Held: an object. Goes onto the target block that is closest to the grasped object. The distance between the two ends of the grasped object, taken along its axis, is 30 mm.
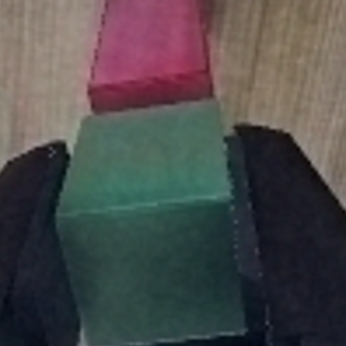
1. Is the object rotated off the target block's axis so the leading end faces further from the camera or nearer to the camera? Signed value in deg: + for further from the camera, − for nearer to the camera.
5

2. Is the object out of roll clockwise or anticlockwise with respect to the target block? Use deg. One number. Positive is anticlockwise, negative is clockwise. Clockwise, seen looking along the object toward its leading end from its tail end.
0

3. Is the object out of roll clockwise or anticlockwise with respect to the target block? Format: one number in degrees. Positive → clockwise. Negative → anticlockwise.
0

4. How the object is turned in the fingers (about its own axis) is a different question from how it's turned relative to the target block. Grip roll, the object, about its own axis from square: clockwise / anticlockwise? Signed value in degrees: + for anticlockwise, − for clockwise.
1

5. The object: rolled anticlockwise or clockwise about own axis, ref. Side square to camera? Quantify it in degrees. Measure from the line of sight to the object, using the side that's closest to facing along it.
anticlockwise, 11°

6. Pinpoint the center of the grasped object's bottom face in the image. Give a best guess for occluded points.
[160, 164]

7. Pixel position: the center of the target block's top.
[158, 133]

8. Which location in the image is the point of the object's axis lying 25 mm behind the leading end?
[157, 255]

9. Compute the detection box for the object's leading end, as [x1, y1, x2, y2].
[80, 95, 235, 227]

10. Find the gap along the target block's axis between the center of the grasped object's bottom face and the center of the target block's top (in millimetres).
11 mm
